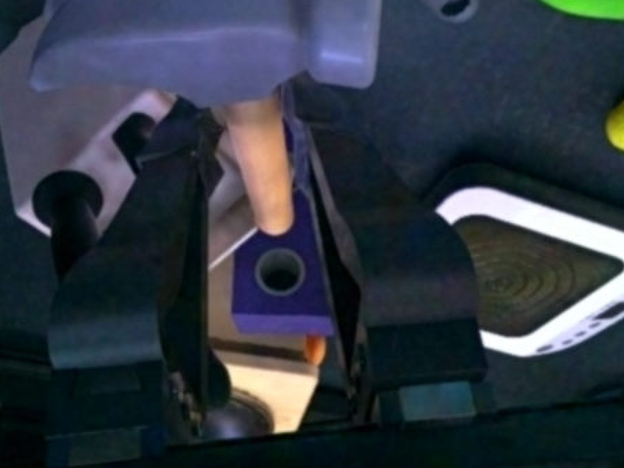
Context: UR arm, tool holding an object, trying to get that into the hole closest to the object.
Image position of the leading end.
(275, 217)
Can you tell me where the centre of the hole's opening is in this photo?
(280, 271)
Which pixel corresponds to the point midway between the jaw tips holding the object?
(248, 81)
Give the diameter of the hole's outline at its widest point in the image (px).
41 px
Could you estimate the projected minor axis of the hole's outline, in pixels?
38 px
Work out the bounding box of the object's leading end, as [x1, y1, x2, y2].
[256, 199, 294, 235]
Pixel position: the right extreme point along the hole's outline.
(300, 270)
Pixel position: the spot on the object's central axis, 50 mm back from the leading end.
(263, 172)
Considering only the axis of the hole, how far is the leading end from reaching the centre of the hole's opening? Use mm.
Unclear when looking along the axis: probably 30 to 63 mm. A look from the side would settle it.
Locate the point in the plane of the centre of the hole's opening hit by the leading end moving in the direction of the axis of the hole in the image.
(278, 257)
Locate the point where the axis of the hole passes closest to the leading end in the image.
(277, 234)
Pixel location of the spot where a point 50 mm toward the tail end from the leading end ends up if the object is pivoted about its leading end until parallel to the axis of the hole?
(271, 167)
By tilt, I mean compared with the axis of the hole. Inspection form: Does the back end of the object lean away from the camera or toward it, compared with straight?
The back end leans 2° toward the camera.
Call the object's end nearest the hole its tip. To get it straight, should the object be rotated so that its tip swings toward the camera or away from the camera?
Toward the camera
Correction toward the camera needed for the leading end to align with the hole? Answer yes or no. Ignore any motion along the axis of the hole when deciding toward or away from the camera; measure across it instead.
Yes
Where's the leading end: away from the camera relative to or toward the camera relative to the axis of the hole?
Away
